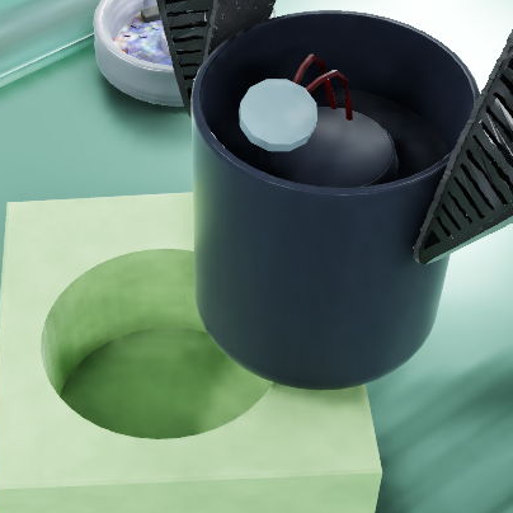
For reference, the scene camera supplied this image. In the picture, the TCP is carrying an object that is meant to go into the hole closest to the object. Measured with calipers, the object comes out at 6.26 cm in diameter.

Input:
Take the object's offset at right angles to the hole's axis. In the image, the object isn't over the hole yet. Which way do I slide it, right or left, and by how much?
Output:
Left, 39.5 mm
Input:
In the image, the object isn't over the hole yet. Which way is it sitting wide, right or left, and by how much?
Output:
Right, 39.5 mm
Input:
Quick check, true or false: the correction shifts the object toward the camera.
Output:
True
